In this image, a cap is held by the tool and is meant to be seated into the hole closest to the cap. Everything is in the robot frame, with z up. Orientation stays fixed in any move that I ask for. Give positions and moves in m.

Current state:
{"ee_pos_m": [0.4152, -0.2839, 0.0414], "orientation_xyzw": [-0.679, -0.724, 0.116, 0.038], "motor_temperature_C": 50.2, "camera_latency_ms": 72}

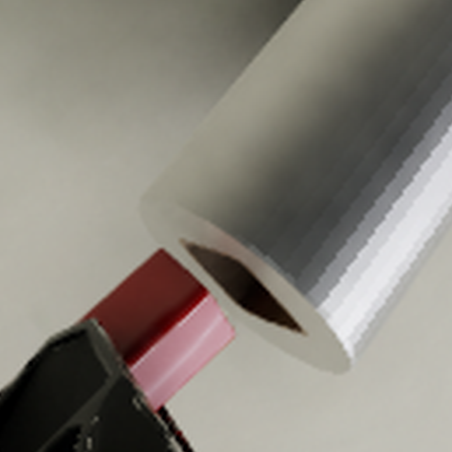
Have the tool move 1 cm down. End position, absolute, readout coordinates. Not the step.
[0.4152, -0.2839, 0.0314]
